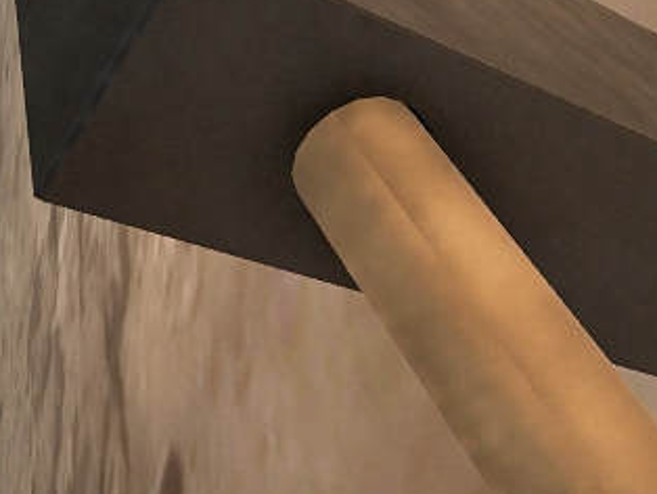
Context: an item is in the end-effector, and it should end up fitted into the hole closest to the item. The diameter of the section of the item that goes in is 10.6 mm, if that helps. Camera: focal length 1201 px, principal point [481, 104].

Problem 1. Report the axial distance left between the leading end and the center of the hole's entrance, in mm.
2.4 mm
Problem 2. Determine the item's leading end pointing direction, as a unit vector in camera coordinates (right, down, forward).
[-0.51, -0.59, 0.63]
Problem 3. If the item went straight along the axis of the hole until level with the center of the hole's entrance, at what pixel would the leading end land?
[348, 135]
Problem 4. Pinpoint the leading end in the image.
[356, 153]
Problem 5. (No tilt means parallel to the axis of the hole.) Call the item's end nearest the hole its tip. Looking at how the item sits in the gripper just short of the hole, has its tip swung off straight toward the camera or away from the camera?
Its tip has swung 9° toward the camera.
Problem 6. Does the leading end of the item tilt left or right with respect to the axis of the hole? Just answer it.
Left
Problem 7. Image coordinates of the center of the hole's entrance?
[367, 161]
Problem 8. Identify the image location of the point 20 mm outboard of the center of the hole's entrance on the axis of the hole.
[446, 332]
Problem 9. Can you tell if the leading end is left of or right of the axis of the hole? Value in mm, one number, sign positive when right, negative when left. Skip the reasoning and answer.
-0.5
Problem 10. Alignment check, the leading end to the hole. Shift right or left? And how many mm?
Right, 0.5 mm
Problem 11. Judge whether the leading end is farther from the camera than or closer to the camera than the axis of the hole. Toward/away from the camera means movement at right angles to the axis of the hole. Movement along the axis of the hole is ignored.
Closer
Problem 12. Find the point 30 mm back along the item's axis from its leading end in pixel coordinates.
[569, 449]
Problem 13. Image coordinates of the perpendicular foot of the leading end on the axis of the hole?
[375, 178]
